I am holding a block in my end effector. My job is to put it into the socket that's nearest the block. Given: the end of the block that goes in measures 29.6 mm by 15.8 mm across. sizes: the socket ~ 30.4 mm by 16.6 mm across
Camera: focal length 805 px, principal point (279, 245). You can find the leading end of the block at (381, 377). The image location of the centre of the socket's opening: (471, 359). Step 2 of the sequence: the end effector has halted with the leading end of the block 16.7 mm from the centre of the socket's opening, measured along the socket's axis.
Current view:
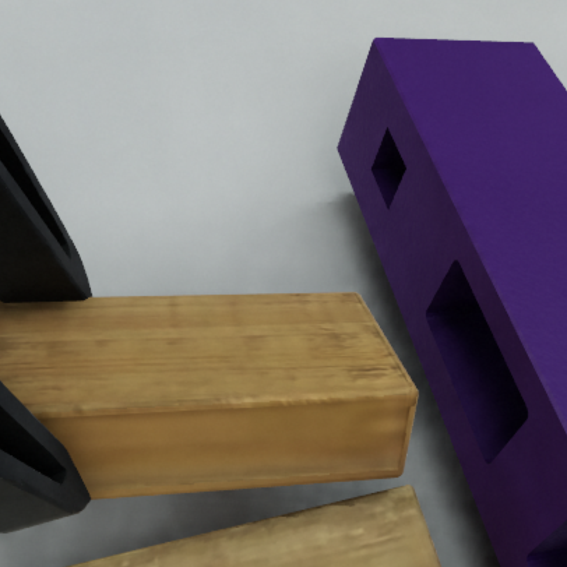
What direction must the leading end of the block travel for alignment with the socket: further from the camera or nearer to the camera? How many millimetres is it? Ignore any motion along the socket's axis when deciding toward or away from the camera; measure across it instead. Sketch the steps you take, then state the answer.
Leading end at (381, 377), socket at (471, 359)
Gap along the axis ≈ 16.7 mm
Pushed straight in, it lands at (474, 368)
Its miss has a component of 2.0 px nearer to the camera
Scale that way ≈ 3.09 px/mm
Offset = 2.0 / 3.09 = 0.6 mm
Answer: 0.6 mm further
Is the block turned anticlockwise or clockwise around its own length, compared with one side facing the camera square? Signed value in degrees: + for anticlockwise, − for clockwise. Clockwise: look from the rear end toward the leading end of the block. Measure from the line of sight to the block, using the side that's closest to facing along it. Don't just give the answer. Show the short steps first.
Across its leading end, its midline runs from (374, 418) to (388, 334)
Square to the camera, that would run from (384, 429) to (378, 327)
So it's rolled about 35° clockwise
Answer: -35
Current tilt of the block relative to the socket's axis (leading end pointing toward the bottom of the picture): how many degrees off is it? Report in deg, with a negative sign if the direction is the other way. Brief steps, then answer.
Leading end at (381, 377)
50 mm back along its center line: (52, 391)
If it were straight, that would be at (52, 411)
The difference has a component of 19.6 px toward the top of the picture
At about 7.15 px/mm, that's 19.6 / 7.15 = 2.7 mm
Its rear end leans asin(2.7 / 50) = 3° that way, so its leading end points toward the bottom of the picture
Answer: 3
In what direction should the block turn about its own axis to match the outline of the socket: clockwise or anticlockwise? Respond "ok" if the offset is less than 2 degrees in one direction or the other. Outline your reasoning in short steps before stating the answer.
Across its leading end, its midline runs from (374, 418) to (388, 334)
Matched to the socket, that would run from (368, 403) to (394, 350)
So it's rolled about 24° anticlockwise
Answer: Clockwise
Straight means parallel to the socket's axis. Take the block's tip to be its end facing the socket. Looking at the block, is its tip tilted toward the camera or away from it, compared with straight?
toward
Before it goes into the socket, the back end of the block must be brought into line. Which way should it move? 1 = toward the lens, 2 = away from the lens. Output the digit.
1
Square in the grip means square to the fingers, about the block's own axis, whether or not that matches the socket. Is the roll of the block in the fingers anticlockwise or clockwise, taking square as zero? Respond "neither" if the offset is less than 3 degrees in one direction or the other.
Anticlockwise
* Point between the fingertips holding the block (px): (59, 391)
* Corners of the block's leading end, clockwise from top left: (360, 289), (423, 391), (405, 481), (348, 367)
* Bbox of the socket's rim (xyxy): [424, 256, 530, 467]
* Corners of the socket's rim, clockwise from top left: (456, 256), (530, 415), (487, 467), (424, 314)
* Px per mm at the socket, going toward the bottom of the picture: 6.1
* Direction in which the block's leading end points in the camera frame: [0.97, 0.00, 0.22]
